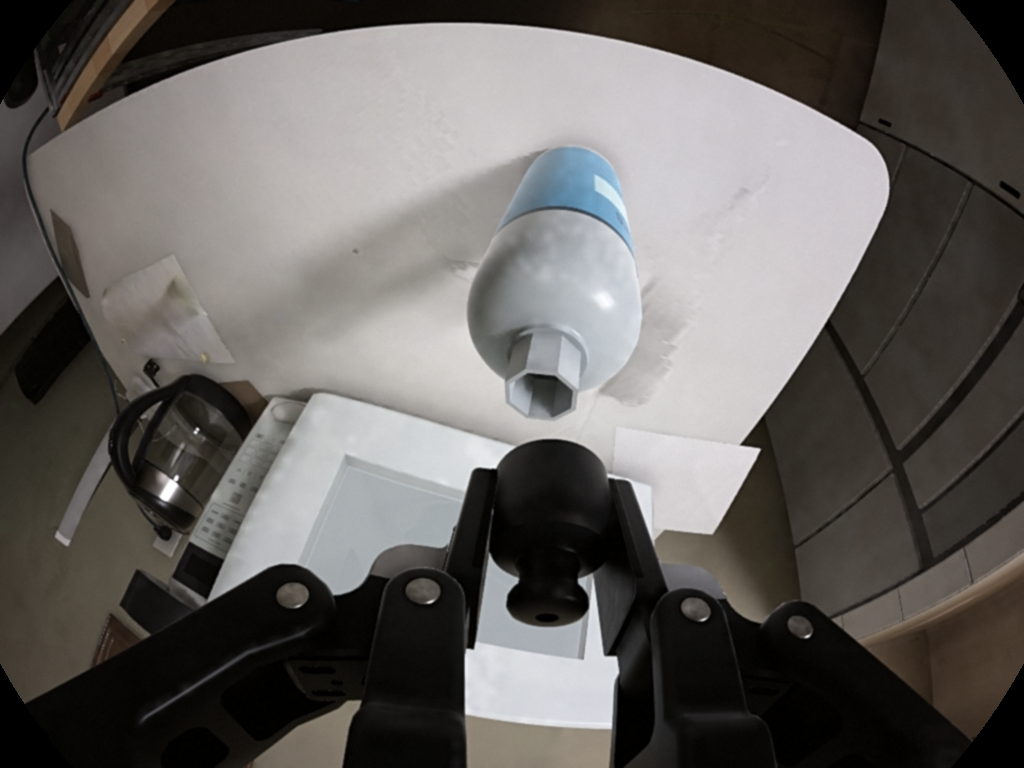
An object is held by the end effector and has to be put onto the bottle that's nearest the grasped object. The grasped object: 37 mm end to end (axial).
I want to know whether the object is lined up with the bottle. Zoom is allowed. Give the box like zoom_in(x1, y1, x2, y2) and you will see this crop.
zoom_in(320, 240, 760, 680)
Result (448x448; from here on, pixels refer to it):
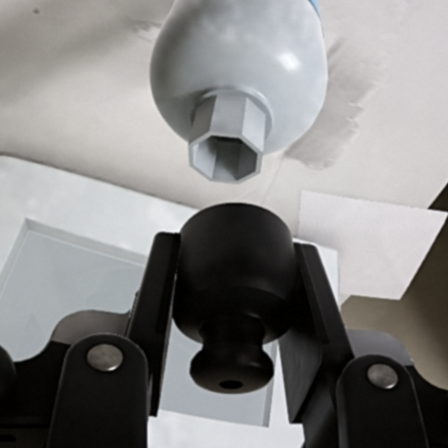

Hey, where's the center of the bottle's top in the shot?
[224, 159]

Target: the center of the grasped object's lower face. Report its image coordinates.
[235, 243]

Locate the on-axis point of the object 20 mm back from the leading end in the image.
[233, 312]

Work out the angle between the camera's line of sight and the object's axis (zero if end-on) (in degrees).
47

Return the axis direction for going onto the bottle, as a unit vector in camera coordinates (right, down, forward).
[0.17, -0.71, 0.68]

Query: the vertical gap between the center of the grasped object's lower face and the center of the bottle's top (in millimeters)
27

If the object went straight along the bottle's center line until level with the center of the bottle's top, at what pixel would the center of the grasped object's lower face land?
[245, 160]

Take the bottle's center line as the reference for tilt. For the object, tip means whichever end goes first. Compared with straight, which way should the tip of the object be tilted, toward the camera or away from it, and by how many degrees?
Toward the camera, 13°

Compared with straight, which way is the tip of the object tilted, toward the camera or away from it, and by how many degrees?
Away from the camera, 13°

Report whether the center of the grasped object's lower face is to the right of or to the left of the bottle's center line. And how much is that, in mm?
6 mm right

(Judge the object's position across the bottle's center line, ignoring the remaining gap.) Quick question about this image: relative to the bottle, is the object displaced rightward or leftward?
It's displaced rightward.

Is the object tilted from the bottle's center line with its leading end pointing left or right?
left

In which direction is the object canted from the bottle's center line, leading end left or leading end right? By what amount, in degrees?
4° left
